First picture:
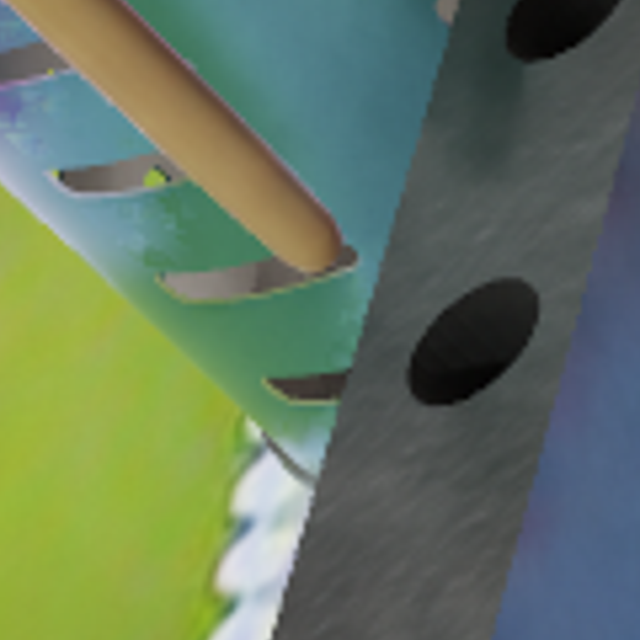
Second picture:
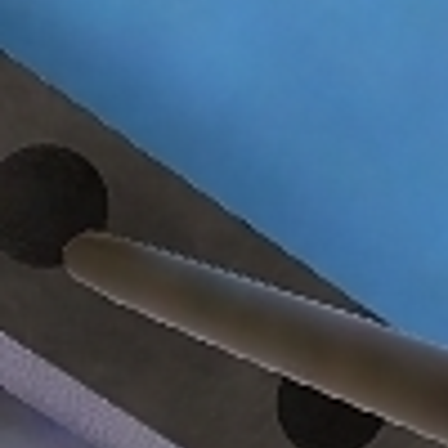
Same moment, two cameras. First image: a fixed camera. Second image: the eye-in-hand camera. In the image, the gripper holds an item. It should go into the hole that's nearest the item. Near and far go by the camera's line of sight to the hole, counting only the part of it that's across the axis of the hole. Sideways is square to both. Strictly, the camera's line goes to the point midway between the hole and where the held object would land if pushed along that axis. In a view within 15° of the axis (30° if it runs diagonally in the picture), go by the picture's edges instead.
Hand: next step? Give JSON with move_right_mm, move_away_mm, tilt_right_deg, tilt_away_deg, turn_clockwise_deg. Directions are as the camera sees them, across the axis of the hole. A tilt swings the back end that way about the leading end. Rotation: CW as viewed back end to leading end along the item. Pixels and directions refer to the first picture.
{"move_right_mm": 2.9, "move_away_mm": -1.3, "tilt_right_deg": 1, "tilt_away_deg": -3, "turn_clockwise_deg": 0}
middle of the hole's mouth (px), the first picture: [473, 342]
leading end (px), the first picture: [329, 259]
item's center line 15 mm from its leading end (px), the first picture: [180, 110]
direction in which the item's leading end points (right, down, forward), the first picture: [0.66, 0.60, 0.44]
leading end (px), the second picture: [82, 254]
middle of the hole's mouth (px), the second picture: [46, 206]
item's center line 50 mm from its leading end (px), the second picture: [296, 334]
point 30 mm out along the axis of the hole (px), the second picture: [178, 236]
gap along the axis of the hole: 11 mm
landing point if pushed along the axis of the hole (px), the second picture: [35, 242]
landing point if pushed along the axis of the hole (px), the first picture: [432, 365]
